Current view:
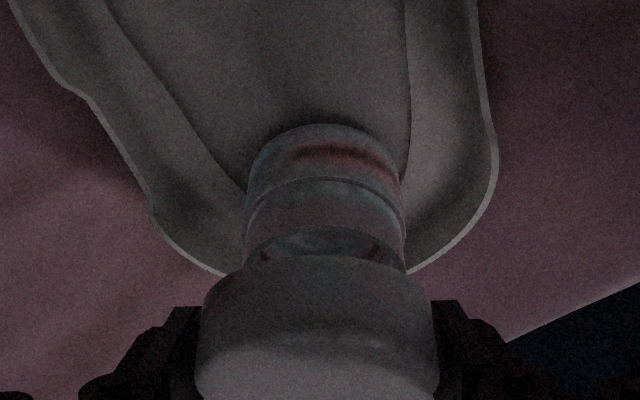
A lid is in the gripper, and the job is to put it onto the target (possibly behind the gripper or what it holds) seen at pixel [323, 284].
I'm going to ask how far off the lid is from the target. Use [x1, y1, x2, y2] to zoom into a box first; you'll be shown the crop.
[120, 50, 470, 400]
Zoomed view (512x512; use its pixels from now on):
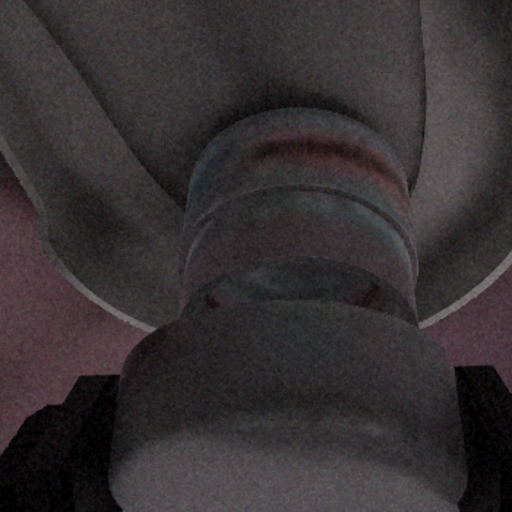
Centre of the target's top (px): (297, 342)
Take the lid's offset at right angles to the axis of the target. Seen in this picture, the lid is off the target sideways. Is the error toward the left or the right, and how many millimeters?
Toward the left, 1.7 mm
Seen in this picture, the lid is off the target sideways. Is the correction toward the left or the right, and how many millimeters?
Toward the right, 1.7 mm
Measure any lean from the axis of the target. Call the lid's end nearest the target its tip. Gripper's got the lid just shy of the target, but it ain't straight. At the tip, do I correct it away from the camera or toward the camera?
Away
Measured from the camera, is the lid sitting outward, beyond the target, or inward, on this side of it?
Inward
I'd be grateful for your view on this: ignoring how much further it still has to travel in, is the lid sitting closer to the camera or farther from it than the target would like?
closer
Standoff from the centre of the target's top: 16.2 mm
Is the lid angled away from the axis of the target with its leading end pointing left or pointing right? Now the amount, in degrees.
Left, 1°
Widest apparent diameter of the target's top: 240 px
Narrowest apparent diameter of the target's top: 156 px
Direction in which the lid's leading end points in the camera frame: [-0.01, -0.80, 0.60]
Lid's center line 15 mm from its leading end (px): (288, 472)
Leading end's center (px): (287, 386)
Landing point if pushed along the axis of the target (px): (288, 313)
